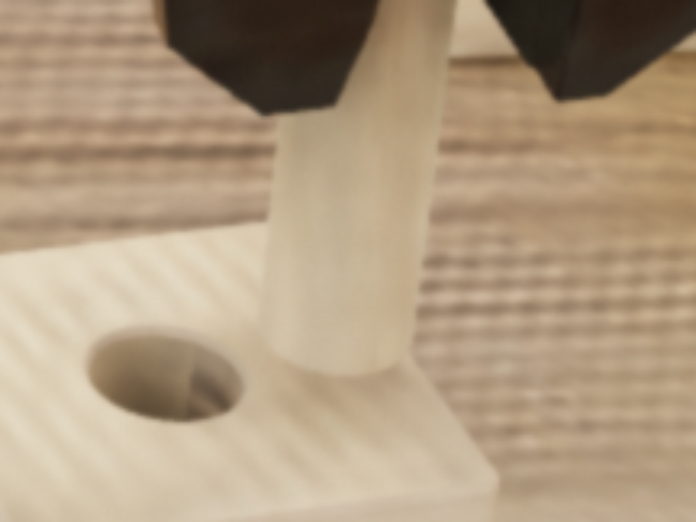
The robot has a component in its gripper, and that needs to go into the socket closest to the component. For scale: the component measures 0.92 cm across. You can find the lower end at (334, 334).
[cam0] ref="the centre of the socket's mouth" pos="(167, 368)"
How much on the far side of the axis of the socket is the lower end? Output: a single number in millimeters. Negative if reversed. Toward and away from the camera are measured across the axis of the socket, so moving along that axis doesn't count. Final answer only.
0
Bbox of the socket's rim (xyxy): [88, 323, 245, 416]
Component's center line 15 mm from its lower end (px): (359, 120)
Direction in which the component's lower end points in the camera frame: [-0.04, 0.89, 0.46]
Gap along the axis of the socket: 4 mm
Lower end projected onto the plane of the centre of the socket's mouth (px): (324, 396)
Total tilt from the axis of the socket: 2 degrees
